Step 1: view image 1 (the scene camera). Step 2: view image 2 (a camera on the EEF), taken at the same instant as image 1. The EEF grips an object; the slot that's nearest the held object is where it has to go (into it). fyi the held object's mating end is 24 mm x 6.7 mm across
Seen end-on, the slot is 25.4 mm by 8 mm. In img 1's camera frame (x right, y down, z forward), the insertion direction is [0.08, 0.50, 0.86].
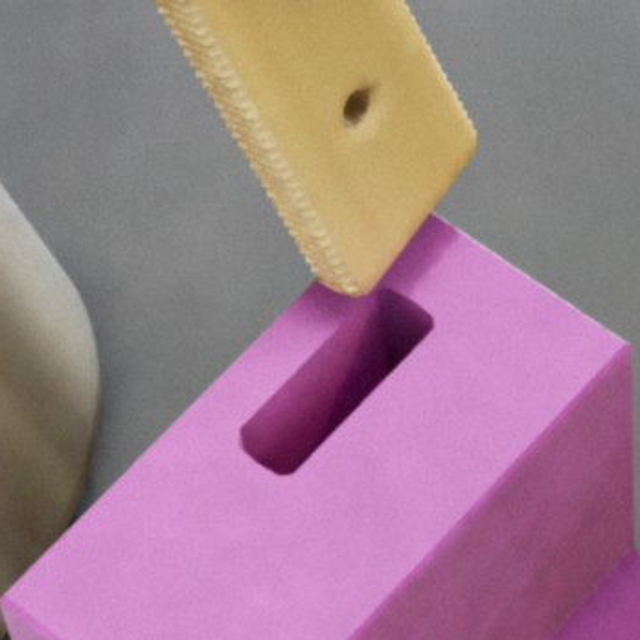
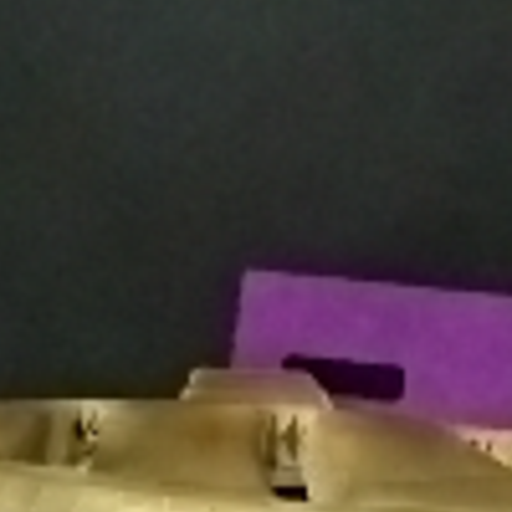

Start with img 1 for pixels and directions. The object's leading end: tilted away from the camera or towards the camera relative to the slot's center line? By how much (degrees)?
Towards, 6 deg
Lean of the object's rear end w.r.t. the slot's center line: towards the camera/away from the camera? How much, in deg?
Away, 6 deg
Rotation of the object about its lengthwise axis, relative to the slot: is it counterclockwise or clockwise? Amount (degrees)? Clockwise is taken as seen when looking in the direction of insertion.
Counterclockwise, 5 deg
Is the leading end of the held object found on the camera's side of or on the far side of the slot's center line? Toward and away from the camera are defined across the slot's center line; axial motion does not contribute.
Far side
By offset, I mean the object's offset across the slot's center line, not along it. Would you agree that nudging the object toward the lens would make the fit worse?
No
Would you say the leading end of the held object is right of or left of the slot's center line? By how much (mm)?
Right, 10 mm
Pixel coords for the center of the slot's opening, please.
(335, 380)
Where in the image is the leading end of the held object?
(406, 219)
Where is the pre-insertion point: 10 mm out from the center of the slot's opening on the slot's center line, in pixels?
(327, 330)
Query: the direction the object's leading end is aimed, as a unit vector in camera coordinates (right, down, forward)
[0.35, 0.53, 0.77]
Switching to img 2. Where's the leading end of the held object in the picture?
(251, 384)
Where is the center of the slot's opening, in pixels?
(342, 379)
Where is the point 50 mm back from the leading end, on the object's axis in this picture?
(257, 389)
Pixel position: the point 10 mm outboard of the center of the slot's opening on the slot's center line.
(341, 366)
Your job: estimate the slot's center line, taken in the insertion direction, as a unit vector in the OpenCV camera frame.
[0.03, 0.41, 0.91]
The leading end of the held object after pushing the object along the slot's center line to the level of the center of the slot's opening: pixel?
(253, 391)
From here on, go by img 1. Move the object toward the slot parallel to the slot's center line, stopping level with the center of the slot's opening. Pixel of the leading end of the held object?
(409, 248)
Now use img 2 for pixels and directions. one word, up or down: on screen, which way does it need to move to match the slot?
up
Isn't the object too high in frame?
No
